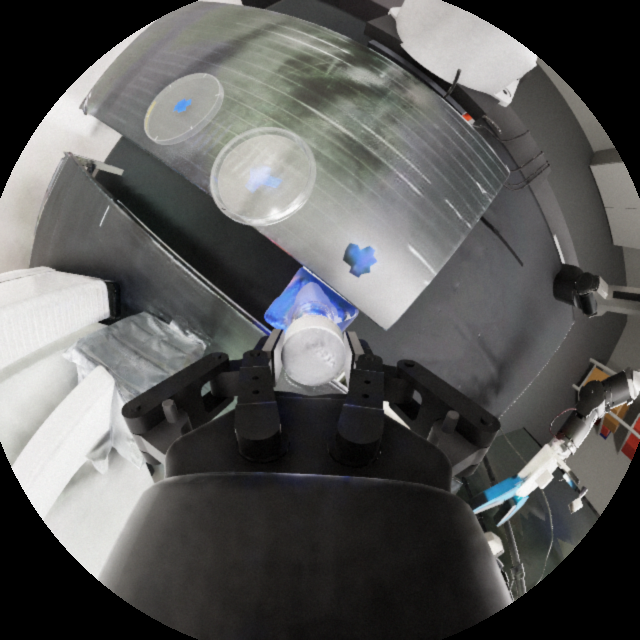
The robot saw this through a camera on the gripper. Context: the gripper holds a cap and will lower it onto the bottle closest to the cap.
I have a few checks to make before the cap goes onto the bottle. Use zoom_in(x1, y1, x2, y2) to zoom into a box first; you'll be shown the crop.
zoom_in(260, 280, 380, 400)
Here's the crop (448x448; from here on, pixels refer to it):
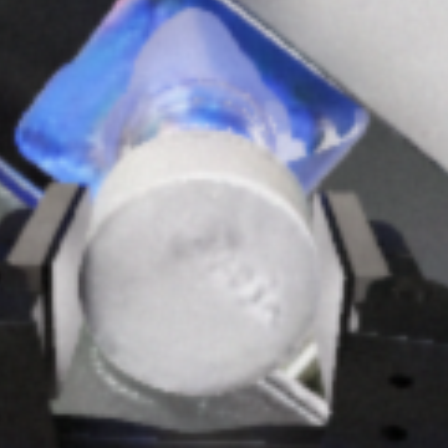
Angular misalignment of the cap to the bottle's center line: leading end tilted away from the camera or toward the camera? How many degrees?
toward, 1 deg
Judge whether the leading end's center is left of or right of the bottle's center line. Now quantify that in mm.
left, 0.2 mm
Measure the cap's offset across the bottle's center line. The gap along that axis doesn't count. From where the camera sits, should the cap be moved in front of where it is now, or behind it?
behind
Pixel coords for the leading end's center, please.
[200, 236]
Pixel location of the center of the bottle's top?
[202, 195]
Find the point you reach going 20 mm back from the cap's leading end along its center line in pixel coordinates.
[200, 284]
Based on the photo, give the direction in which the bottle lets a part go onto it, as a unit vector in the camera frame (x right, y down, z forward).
[-0.02, -0.29, 0.96]
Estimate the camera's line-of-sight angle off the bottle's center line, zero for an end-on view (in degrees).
20 deg
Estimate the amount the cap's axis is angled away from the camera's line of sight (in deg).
23 deg
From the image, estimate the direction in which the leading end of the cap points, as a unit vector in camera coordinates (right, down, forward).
[-0.02, -0.30, 0.95]
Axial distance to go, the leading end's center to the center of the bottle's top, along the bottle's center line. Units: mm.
31.0 mm
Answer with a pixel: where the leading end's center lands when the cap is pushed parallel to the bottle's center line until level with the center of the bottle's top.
[201, 181]
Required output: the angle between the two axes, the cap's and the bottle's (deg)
1 deg
